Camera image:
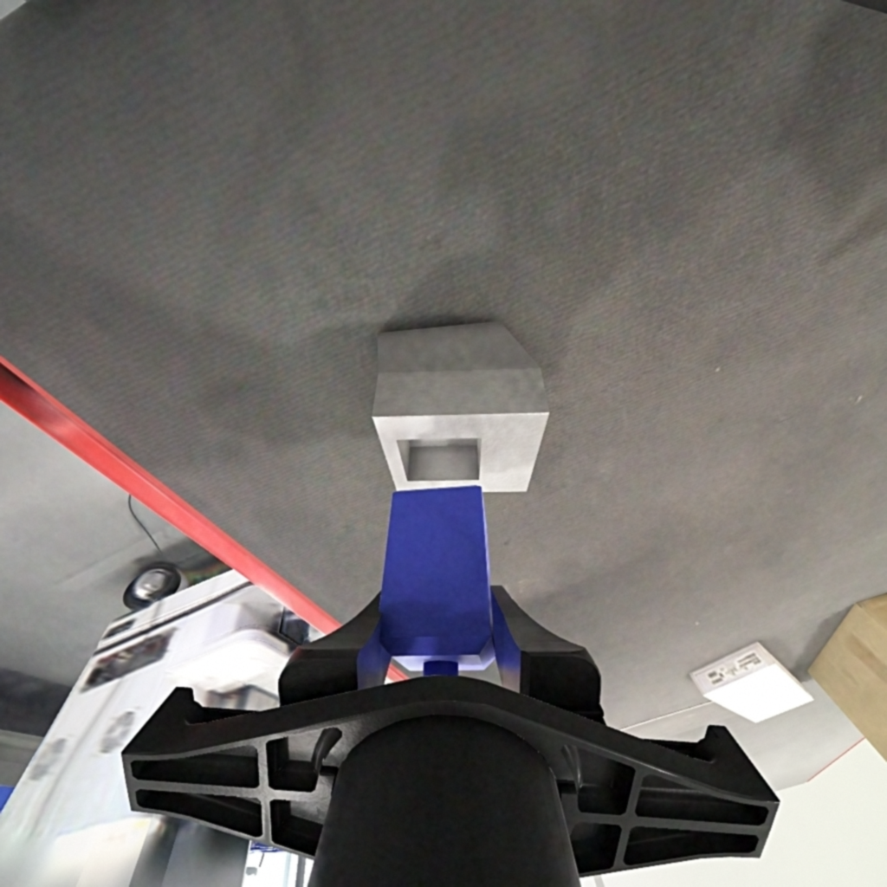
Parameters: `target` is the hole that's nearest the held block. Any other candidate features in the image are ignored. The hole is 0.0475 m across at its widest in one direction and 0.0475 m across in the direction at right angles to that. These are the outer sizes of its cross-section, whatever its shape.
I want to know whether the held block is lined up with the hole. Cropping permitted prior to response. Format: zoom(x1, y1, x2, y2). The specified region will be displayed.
zoom(280, 330, 620, 670)
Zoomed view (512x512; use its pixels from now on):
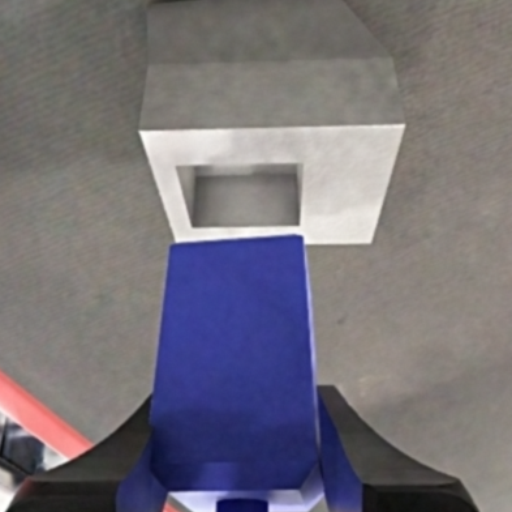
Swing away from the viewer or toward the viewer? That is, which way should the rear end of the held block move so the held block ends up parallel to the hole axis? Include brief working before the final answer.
If it were straight, the held block would be seen about 65° from end-on
It's seen about 60° from end-on
Its rear end leans 65 - 60 = 5° toward the viewer, so its leading end points away from the viewer
So: away
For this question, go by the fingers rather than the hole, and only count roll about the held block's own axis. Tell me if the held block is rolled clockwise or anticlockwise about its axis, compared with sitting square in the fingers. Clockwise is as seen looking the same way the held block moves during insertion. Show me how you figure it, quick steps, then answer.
Across its leading end, its midline runs from [186, 272] to [306, 264]
Square in the fingers, that would run from [184, 268] to [306, 268]
So it's rolled about 7° anticlockwise
So: anticlockwise
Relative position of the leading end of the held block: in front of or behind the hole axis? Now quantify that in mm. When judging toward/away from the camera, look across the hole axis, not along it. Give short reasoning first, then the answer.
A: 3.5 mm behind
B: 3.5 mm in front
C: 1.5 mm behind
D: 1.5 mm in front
Leading end at [245, 268], hole at [242, 198]
Gap along the axis ≈ 31.4 mm
Pushed straight in, it lands at [246, 196]
Its miss has a component of 2.0 px toward the viewer
Scale that way ≈ 1.32 px/mm
Offset = 2.0 / 1.32 = 1.5 mm
So: D
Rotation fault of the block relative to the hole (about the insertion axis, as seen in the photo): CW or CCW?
CCW
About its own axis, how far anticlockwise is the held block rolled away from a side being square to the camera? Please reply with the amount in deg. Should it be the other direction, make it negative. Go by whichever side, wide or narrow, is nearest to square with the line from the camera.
9
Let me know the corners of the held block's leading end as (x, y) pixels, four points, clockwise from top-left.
[171, 240], [301, 230], [309, 293], [198, 300]
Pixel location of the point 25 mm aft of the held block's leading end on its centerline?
[244, 333]
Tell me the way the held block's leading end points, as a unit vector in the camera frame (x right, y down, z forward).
[0.01, -0.77, 0.64]
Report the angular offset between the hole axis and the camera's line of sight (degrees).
58
